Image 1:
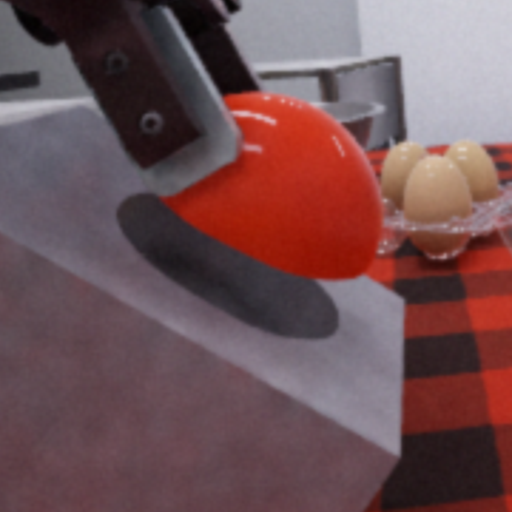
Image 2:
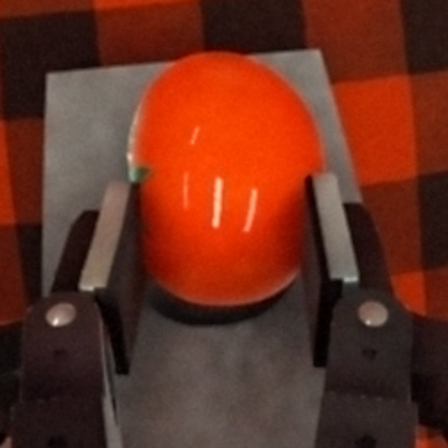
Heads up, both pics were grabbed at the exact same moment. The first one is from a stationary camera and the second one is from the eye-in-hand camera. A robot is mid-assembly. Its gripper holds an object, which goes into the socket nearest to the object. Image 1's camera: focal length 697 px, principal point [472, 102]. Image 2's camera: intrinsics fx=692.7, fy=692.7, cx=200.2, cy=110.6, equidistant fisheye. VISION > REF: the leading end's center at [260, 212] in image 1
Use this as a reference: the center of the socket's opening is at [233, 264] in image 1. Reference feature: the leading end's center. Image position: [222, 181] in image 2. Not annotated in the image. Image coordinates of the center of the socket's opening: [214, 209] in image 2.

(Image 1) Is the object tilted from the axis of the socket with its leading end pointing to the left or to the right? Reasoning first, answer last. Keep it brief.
Leading end at [260, 212]
20 mm back along its center line: [297, 145]
If it were straight, that would be at [304, 146]
The difference has a component of 6.1 px to the left
At about 4.15 px/mm, that's 6.1 / 4.15 = 1.5 mm
Its back end leans asin(1.5 / 20) = 4° that way, so its leading end points to the right
=> right

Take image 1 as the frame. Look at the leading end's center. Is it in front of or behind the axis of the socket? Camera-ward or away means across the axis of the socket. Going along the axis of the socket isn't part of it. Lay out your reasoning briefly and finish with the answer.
Image 1: leading end at [260, 212], socket at [233, 264]
Image 2: leading end at [222, 181], socket at [214, 209]
Let g be the gap along the axis, d the offset away from image 1's camera, and s the offset to the right in image 1
s ≈ -1.5 mm
In image 1 it looks 13.6 mm out along the axis: 0.92 g + 0.4 d = 13.6
In image 2 it looks 2.0 mm across the axis (right is positive): -0.99 d - 0.15 s = 2.0
Solving: g = 15.6 mm, d = -1.8 mm
=> in front

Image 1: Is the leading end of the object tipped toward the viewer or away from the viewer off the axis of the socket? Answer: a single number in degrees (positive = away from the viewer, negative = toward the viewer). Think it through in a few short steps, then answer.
If it were straight, the object would be seen about 71° from end-on
It's seen about 64° from end-on
Its back end leans 71 - 64 = 7° toward the viewer, so its leading end points away from the viewer
=> 7
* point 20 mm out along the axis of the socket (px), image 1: [276, 199]
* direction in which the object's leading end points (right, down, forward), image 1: [-0.50, 0.85, 0.18]
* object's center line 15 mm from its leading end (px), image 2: [233, 148]
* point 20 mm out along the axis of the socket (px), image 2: [214, 167]
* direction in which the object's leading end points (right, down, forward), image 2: [-0.12, 0.55, 0.82]
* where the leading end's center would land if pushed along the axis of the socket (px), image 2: [221, 213]
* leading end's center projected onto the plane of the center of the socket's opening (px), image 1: [226, 264]
